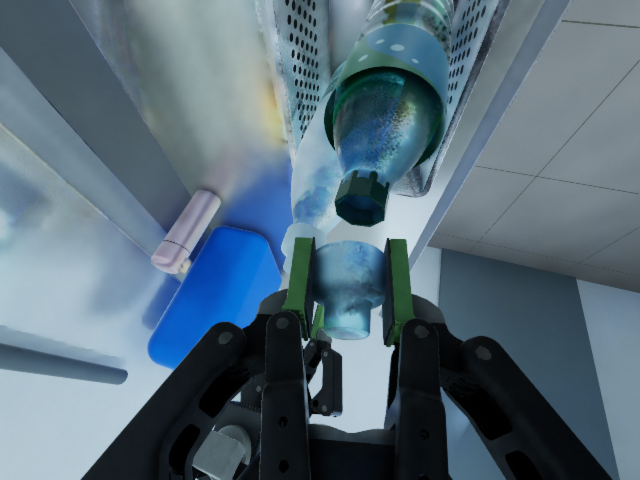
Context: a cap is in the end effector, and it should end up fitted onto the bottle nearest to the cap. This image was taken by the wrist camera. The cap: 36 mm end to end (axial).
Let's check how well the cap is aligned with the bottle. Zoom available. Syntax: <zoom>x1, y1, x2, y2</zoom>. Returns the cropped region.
<zoom>220, 140, 460, 380</zoom>
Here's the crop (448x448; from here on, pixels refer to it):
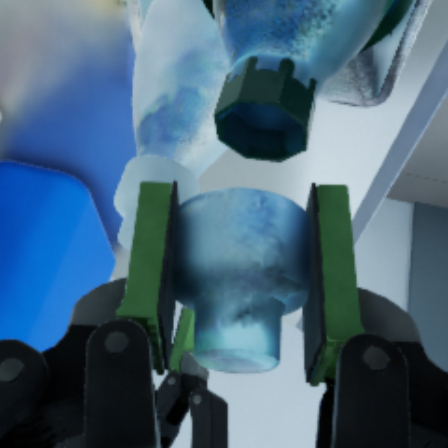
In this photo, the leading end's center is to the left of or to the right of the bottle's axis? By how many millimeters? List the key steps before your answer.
Leading end at (240, 221), bottle at (260, 132)
Gap along the axis ≈ 32.4 mm
Pushed straight on, it lands at (265, 124)
Its miss has a component of 3.3 px to the right
Scale that way ≈ 3.46 px/mm
Offset = 3.3 / 3.46 = 1.0 mm
Answer: 1.0 mm right
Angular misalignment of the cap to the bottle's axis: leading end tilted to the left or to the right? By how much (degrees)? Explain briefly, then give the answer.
Leading end at (240, 221)
30 mm back along its center line: (236, 338)
If it were straight, that would be at (211, 333)
The difference has a component of 25.7 px to the right
At about 4.48 px/mm, that's 25.7 / 4.48 = 5.7 mm
Its back end leans asin(5.7 / 30) = 11° that way, so its leading end points to the left
Answer: 11° left
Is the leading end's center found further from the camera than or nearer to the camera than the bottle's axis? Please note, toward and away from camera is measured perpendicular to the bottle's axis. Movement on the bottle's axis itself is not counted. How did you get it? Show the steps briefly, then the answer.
Leading end at (240, 221), bottle at (260, 132)
Gap along the axis ≈ 32.4 mm
Pushed straight on, it lands at (265, 124)
Its miss has a component of 9.0 px nearer to the camera
Scale that way ≈ 2.18 px/mm
Offset = 9.0 / 2.18 = 4.1 mm
Answer: Nearer
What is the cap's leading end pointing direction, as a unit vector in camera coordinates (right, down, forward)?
[0.09, -0.84, 0.53]
